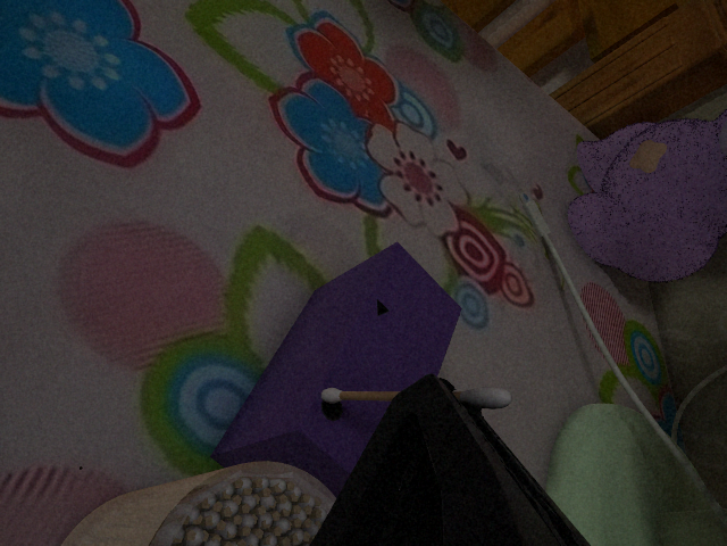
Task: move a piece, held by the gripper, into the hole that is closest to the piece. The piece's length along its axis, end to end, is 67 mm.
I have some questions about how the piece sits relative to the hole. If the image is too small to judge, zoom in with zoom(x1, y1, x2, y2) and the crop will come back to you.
zoom(270, 290, 440, 460)
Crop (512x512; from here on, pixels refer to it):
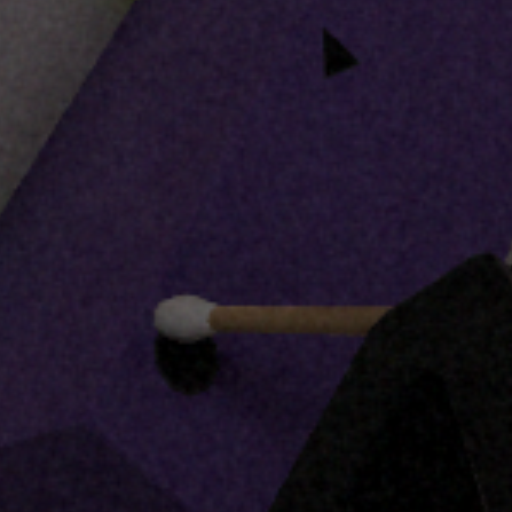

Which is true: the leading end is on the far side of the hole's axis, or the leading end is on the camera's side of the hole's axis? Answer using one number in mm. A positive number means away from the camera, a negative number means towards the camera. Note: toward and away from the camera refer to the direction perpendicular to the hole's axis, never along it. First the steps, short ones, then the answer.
Leading end at (162, 318), hole at (186, 355)
Gap along the axis ≈ 4.9 mm
Pushed straight in, it lands at (131, 329)
Its miss has a component of 44.6 px towards the camera
Scale that way ≈ 8.49 px/mm
Offset = 44.6 / 8.49 = 5.3 mm
Final answer: -5.3

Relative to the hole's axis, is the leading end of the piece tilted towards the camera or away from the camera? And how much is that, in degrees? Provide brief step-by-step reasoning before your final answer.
Leading end at (162, 318)
30 mm back along its center line: (357, 321)
If it were straight, that would be at (383, 238)
The difference has a component of 43.3 px towards the camera
At about 9.07 px/mm, that's 43.3 / 9.07 = 4.8 mm
Its back end leans asin(4.8 / 30) = 9° that way, so its leading end points away from the camera
Final answer: Away, 9°

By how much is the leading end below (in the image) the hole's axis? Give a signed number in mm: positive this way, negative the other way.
-4.0
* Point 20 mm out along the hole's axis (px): (323, 310)
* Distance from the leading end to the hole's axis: 6.6 mm
